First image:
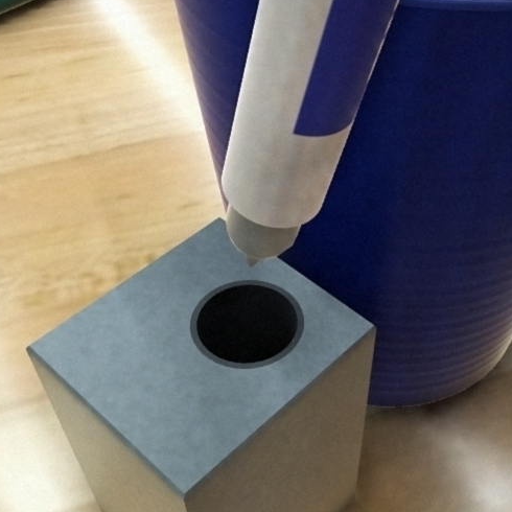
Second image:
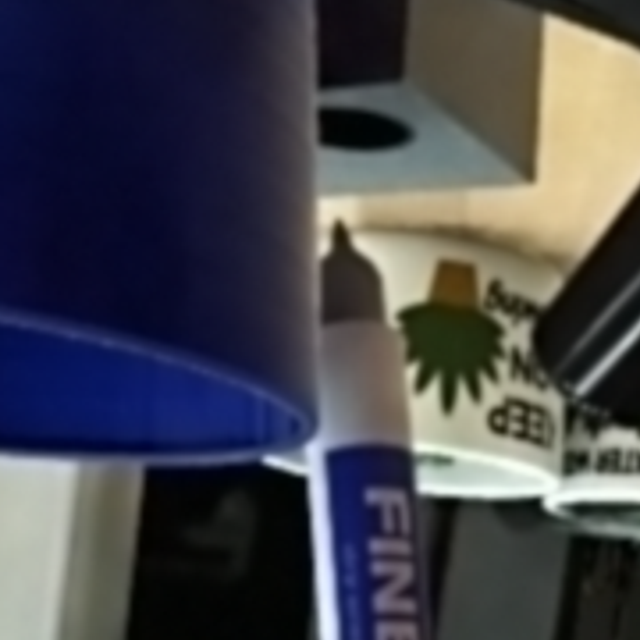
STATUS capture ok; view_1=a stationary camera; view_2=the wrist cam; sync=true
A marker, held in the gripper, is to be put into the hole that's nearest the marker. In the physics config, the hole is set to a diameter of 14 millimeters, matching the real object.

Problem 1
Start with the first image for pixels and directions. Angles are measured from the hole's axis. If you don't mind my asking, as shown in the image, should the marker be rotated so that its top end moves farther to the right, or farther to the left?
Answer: Its top end should move 12° farther to the left.
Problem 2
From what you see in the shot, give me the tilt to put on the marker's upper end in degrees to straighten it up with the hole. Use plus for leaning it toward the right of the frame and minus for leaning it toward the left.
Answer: -12°
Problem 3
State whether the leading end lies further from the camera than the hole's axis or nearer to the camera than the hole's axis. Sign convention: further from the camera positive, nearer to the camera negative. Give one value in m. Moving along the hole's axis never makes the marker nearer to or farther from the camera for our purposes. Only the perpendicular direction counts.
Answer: 0.0004
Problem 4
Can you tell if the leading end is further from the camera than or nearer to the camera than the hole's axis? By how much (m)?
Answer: 0.0004 m further
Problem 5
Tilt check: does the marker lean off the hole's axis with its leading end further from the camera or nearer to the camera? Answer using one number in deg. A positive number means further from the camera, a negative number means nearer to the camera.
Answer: 8
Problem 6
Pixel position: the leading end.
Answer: x=250, y=264
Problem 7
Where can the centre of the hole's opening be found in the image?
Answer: x=247, y=322
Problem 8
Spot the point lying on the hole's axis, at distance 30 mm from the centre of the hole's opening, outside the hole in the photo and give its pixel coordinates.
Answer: x=232, y=148
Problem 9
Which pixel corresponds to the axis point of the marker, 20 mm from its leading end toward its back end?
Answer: x=282, y=155
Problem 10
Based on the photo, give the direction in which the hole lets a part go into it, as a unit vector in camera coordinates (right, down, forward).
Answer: [-0.02, 0.64, 0.77]
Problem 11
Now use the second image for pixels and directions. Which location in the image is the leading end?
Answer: x=338, y=219
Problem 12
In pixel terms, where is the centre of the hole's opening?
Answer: x=348, y=129
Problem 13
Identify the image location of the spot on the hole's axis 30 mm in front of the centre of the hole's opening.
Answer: x=325, y=384
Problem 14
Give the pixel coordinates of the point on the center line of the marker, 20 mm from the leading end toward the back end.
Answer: x=354, y=384
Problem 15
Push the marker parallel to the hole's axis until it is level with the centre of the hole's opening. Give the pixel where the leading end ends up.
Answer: x=346, y=126
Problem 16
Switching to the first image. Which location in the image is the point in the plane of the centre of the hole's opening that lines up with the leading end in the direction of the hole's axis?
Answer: x=254, y=319
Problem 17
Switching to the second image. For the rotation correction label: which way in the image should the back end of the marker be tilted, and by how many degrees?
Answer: Left, 10°
